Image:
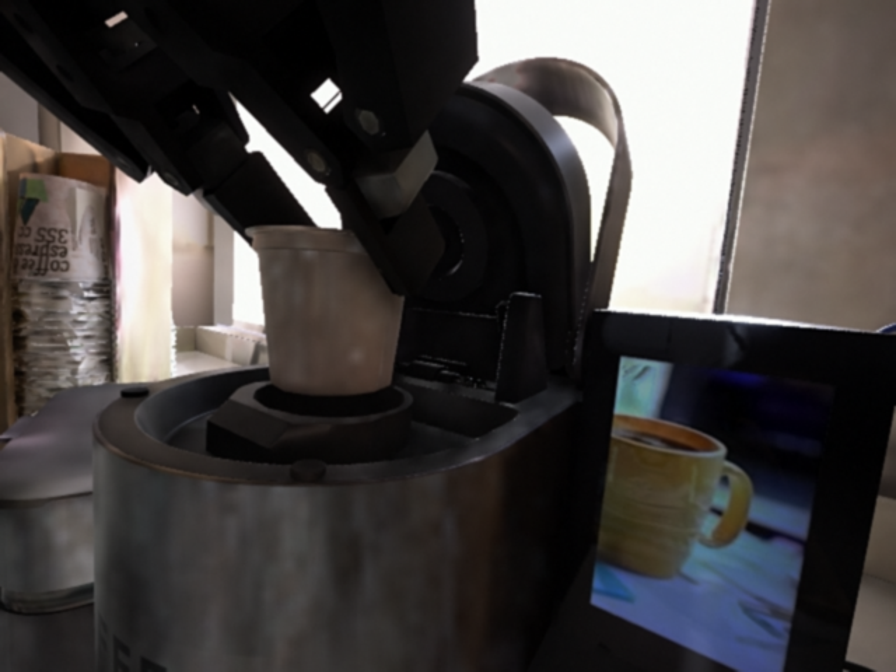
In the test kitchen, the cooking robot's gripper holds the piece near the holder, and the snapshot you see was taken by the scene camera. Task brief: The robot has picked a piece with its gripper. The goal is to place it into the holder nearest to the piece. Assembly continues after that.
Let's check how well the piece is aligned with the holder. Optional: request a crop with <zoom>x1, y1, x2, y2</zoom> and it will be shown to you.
<zoom>200, 190, 480, 470</zoom>
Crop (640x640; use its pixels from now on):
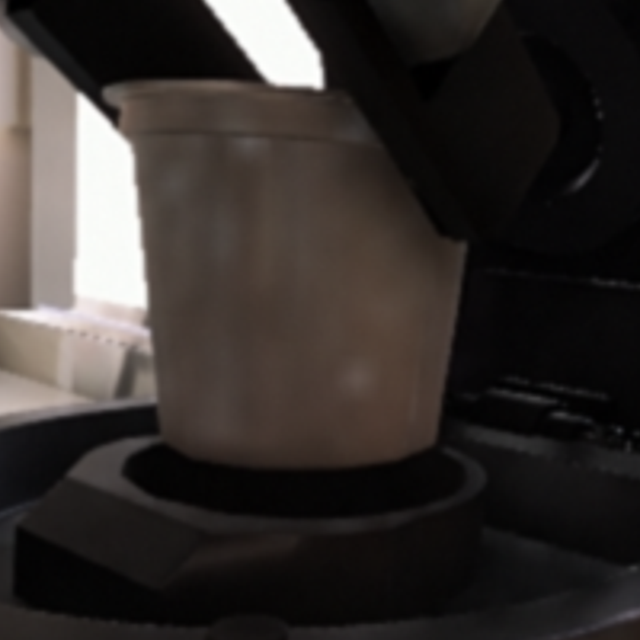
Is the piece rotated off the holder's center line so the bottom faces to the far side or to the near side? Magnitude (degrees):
1° to the near side
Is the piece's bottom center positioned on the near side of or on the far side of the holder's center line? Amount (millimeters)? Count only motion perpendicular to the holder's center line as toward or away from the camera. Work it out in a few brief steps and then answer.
Bottom at [304, 438], holder at [303, 468]
Gap along the axis ≈ 4.1 mm
Pushed straight in, it lands at [303, 467]
Its miss has a component of 1.0 px to the far side
Scale that way ≈ 1.87 px/mm
Offset = 1.0 / 1.87 = 0.5 mm
=> 0.5 mm to the far side
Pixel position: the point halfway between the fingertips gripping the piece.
[375, 183]
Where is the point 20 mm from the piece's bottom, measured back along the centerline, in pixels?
[309, 295]
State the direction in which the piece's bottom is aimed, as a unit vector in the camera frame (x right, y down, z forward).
[-0.06, 0.99, 0.10]
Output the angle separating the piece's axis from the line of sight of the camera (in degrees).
77
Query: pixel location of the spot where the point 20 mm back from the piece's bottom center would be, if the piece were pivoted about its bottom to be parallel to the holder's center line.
[310, 295]
